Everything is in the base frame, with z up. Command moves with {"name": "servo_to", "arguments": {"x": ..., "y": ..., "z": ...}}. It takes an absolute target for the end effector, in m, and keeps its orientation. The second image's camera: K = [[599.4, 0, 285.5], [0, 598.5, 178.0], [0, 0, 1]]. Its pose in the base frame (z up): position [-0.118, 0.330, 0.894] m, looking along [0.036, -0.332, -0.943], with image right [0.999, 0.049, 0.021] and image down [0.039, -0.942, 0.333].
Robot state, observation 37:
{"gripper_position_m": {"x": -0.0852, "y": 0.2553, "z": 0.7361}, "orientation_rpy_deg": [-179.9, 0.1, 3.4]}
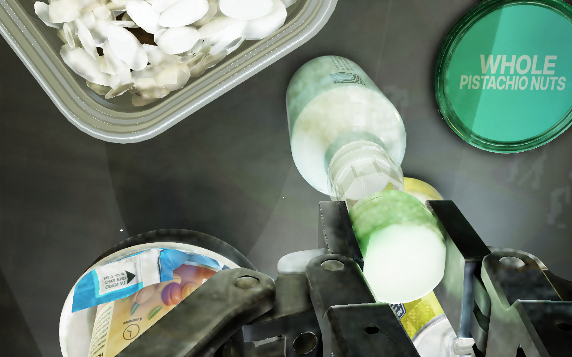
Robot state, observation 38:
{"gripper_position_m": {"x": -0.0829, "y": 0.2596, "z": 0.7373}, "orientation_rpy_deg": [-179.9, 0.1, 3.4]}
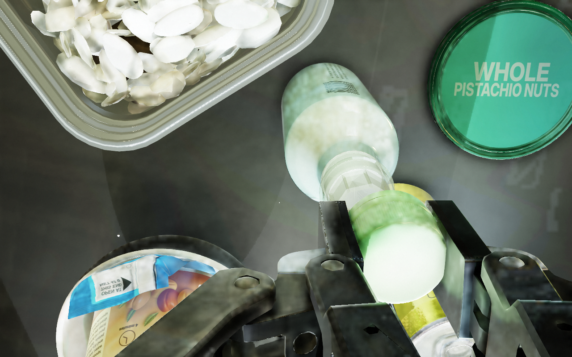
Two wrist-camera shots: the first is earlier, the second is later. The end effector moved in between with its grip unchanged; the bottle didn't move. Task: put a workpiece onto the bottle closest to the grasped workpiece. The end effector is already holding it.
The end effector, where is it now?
{"x": -0.0829, "y": 0.2596, "z": 0.7373}
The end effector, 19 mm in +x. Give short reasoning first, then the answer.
Now at {"x": -0.0829, "y": 0.2596, "z": 0.7373}
Move by {"x": 0.0190, "y": 0.0000, "z": 0.0000}
x: -0.0829 + 0.0190 = -0.0639
y: 0.2596 + 0.0000 = 0.2596
z: 0.7373 + 0.0000 = 0.7373
Final answer: {"name": "servo_to", "arguments": {"x": -0.0639, "y": 0.2596, "z": 0.7373}}
